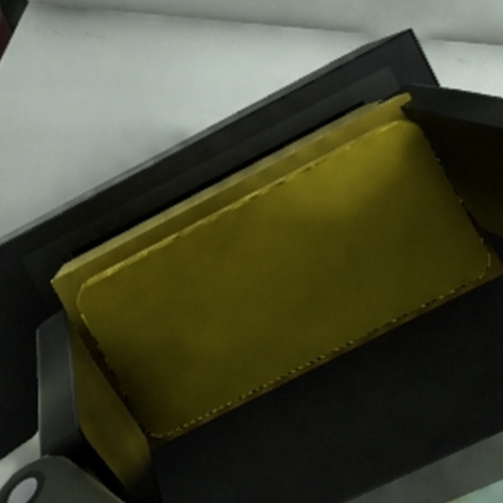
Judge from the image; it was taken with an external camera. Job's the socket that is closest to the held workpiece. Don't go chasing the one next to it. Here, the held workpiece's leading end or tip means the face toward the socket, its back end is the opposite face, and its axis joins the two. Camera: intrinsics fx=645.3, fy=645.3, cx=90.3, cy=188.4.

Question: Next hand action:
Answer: Swing the held workpiece's back end 4 deg toward the bottom of the picture, pivoting on its leading end. Then push it straight in.
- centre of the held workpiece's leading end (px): (251, 260)
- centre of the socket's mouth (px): (246, 256)
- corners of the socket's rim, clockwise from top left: (59, 257), (362, 100), (441, 254), (138, 402)
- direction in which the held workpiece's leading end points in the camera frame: [0.07, -0.03, 1.00]
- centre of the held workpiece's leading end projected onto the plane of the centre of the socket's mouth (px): (247, 256)
